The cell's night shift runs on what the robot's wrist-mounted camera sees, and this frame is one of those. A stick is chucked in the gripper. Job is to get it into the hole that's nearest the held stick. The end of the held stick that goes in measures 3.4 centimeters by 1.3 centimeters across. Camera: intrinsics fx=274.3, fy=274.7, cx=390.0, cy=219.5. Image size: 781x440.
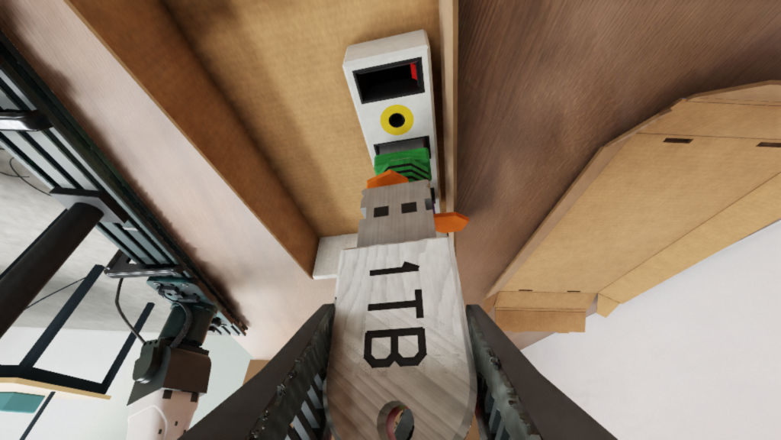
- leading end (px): (397, 191)
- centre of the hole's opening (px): (389, 82)
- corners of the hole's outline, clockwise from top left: (355, 73), (418, 60), (421, 90), (363, 101)
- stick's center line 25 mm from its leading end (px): (397, 230)
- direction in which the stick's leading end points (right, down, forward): [0.00, -0.77, 0.63]
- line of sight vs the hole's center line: 25 degrees
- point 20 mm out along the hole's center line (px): (389, 97)
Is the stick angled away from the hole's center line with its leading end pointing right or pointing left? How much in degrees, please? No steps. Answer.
0 degrees
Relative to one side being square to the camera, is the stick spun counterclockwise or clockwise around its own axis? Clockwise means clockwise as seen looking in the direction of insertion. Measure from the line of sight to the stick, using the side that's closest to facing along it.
counterclockwise
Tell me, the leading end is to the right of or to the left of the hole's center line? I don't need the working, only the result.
right
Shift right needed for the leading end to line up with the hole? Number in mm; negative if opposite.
-3.9
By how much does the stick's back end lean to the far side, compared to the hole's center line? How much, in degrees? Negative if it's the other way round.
-1
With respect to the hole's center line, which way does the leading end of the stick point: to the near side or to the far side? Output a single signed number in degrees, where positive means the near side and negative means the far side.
-1
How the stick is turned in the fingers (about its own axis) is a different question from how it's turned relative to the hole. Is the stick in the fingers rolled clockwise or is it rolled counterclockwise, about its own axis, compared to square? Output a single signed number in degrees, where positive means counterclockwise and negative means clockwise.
+7
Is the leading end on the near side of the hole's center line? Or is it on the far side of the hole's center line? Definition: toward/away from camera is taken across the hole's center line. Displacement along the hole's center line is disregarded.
far side
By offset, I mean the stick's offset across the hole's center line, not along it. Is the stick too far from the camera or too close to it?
Too far from the camera, by 20.5 mm.
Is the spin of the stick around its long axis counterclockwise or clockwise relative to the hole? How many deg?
counterclockwise, 1 degree
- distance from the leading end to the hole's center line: 20.9 mm
